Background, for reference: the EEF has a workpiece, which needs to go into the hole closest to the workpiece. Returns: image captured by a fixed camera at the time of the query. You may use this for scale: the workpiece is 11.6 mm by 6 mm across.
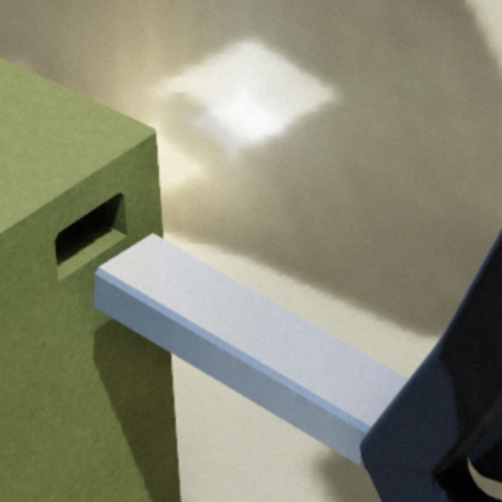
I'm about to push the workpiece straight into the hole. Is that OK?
No. Tilt the workpiece's rear end 3° toward the top of the picture and 4° toward the viewer, pivoting on its leading end. Twist it 3° anticlockwise, as seen from its rear end. Shift the workpiece 0.002 m toward the top of the picture and 0.002 m toward the viewer. Then guide it straight in.

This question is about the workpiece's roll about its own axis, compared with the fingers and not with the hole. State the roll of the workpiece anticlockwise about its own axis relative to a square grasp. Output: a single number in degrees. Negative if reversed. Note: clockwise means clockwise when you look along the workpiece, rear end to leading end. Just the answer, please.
-2

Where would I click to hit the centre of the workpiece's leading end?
[125, 268]

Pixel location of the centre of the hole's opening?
[91, 235]

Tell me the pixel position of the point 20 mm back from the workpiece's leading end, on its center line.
[243, 337]

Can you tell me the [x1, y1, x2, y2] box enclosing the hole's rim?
[54, 189, 127, 282]

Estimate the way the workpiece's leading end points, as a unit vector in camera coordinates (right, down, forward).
[-0.71, -0.44, 0.55]

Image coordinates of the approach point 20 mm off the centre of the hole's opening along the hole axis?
[207, 293]

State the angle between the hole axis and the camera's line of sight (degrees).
54

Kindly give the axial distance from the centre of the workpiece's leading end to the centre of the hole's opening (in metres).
0.006

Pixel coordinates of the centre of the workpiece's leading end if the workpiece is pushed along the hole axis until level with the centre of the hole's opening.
[93, 252]
